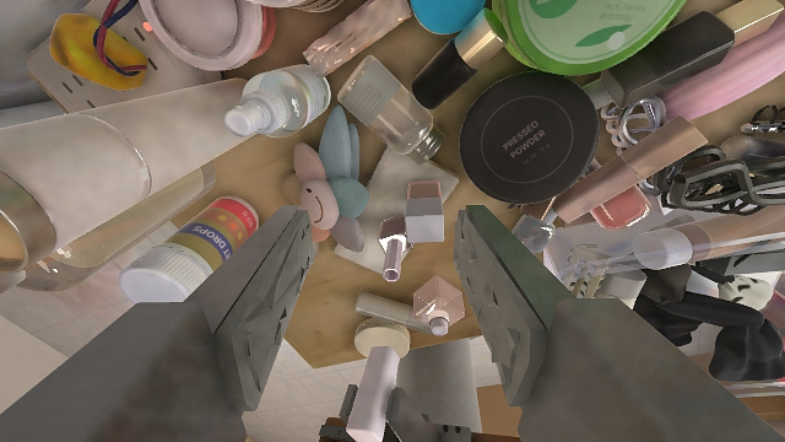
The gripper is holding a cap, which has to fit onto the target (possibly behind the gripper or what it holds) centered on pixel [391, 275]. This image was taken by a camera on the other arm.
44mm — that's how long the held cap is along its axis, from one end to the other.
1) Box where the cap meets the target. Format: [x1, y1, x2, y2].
[260, 172, 530, 442]
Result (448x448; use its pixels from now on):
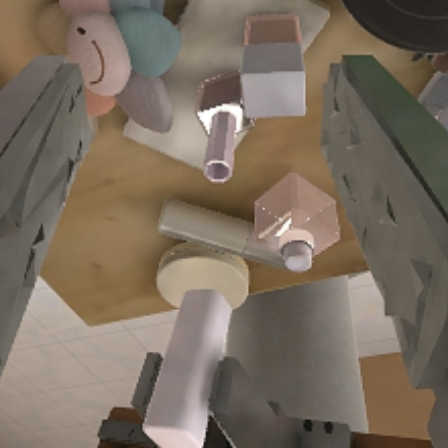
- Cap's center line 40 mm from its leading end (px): (175, 427)
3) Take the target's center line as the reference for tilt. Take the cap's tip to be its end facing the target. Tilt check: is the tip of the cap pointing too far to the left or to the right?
right
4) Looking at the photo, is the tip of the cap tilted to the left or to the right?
To the right.
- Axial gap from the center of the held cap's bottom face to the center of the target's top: 64.6 mm
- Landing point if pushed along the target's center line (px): (222, 177)
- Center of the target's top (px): (217, 171)
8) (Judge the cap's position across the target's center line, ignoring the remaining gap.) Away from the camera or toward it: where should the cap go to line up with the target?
Toward it
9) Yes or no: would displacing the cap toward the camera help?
Yes
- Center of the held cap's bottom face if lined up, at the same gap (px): (201, 295)
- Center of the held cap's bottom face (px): (207, 302)
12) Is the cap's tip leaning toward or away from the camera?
It's leaning toward the camera.
